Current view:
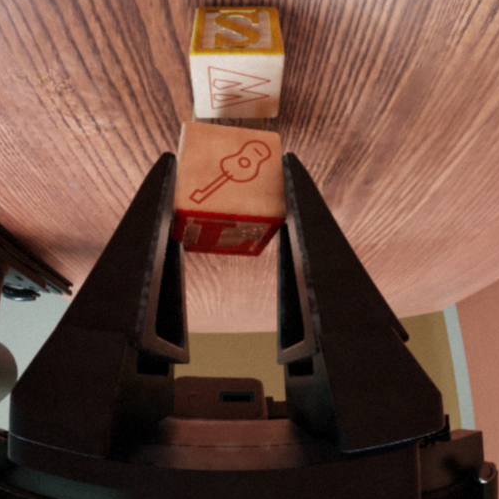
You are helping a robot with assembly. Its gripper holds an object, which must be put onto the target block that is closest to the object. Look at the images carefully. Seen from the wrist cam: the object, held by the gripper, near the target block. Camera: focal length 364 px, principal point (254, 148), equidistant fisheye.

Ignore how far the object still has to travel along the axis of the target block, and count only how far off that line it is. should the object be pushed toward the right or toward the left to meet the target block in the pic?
toward the right
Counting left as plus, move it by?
-4.4 mm
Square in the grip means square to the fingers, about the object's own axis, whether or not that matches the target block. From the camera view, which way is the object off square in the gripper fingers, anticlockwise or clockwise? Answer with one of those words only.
clockwise
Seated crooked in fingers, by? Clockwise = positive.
+12°
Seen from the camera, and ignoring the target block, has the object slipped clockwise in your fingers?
Yes
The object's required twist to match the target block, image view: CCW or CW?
CCW
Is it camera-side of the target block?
No.
